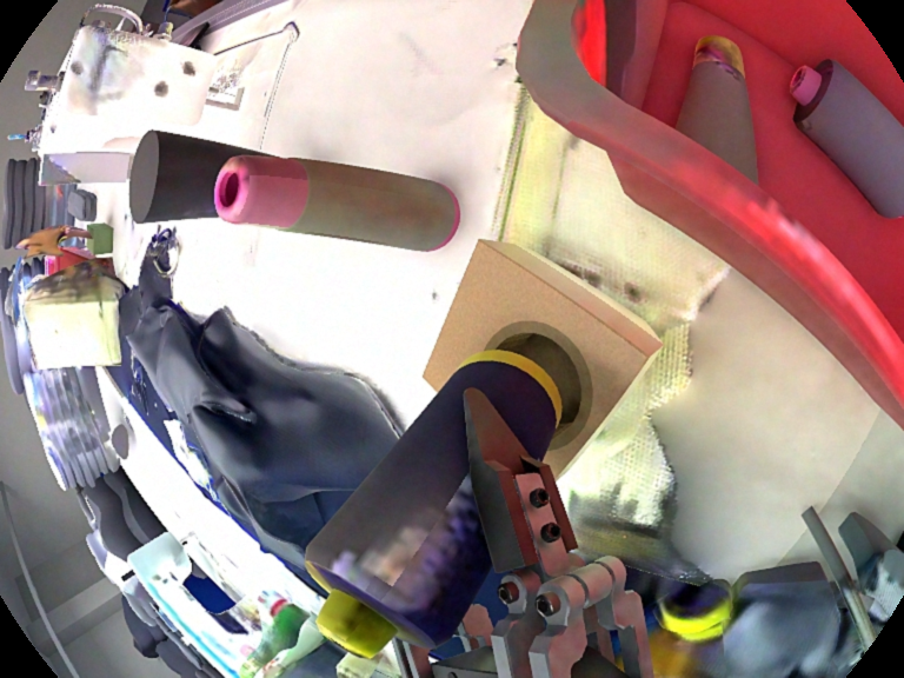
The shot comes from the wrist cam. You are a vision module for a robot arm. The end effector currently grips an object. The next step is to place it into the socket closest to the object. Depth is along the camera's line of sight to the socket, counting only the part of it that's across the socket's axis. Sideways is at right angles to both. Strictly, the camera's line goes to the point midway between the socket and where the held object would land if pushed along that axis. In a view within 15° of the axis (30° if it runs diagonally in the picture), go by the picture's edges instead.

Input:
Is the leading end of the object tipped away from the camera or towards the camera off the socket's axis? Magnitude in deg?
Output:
5° away
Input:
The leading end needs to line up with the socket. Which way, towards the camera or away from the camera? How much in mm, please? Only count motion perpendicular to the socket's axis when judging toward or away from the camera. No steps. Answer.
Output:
5.4 mm towards
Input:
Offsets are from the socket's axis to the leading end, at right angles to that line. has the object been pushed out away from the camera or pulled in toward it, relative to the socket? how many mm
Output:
pushed out away from the camera, 5.4 mm
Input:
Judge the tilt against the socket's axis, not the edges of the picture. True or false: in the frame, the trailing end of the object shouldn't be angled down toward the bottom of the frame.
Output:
True
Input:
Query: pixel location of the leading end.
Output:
(505, 401)
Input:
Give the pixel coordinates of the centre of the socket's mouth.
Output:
(530, 388)
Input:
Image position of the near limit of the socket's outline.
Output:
(575, 367)
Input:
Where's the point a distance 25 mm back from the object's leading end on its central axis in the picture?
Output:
(484, 435)
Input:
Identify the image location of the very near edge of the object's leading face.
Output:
(551, 378)
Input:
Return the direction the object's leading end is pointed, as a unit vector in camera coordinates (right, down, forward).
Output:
[0.44, -0.42, 0.79]
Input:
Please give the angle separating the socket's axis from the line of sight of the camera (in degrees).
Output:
35
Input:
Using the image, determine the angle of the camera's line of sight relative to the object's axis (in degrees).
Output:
40
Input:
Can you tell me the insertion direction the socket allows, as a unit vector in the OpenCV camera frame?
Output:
[0.69, -0.12, 0.72]
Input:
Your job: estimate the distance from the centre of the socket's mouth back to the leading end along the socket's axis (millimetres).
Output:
15.2
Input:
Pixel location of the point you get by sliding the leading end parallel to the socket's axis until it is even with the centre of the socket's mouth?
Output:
(522, 393)
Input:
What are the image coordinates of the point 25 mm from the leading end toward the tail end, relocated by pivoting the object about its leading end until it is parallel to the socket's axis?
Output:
(470, 416)
